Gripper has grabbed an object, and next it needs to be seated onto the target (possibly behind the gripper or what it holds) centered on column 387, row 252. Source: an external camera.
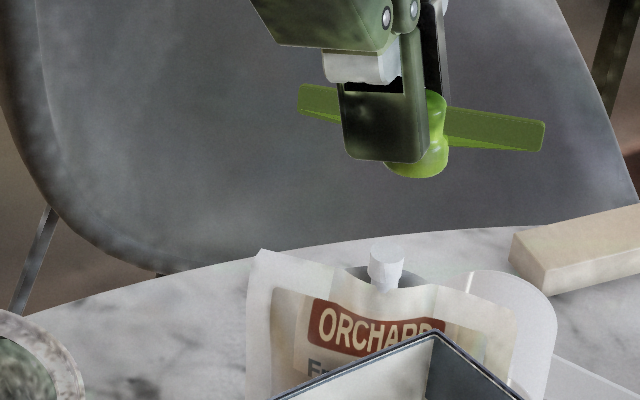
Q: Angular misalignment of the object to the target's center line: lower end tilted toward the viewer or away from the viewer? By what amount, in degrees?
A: toward, 3.4 degrees

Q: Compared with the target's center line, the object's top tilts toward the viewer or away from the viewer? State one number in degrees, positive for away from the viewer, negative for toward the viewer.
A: 3.4

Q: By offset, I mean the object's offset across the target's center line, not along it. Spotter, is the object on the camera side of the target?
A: Yes
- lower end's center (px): [412, 164]
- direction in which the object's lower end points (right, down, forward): [-0.09, 0.81, 0.57]
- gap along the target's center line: 34 mm
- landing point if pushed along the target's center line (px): [397, 259]
